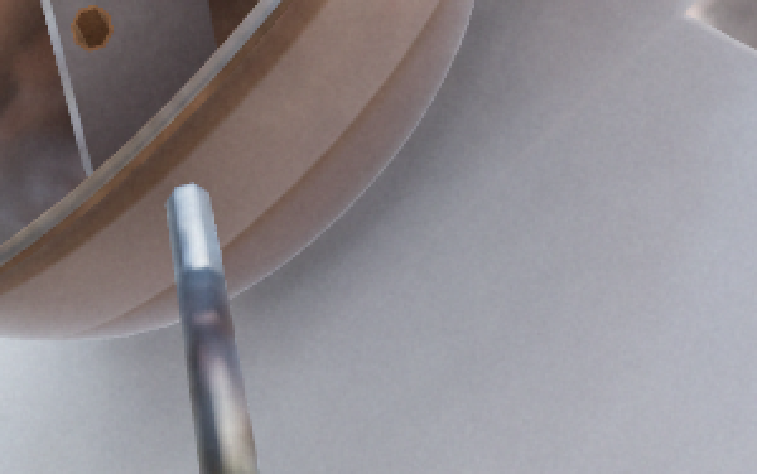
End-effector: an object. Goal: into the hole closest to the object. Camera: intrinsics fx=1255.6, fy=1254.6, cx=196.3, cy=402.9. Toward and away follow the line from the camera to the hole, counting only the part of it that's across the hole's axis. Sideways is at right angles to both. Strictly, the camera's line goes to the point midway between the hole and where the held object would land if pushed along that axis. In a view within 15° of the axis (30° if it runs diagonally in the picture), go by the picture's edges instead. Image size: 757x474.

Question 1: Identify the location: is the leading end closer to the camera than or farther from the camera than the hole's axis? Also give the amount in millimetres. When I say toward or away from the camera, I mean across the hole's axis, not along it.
closer, 4 mm
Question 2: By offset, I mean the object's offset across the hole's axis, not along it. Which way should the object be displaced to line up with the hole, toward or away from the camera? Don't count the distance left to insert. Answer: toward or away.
away
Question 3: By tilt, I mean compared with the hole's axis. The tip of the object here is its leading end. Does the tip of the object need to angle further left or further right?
Further left
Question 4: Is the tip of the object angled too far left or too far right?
Too far right
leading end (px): (188, 205)
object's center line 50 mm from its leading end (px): (213, 367)
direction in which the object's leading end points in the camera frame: [-0.07, -0.55, 0.83]
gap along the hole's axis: 121 mm
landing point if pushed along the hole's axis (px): (82, 15)
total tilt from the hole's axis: 9°
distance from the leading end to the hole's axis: 4 mm
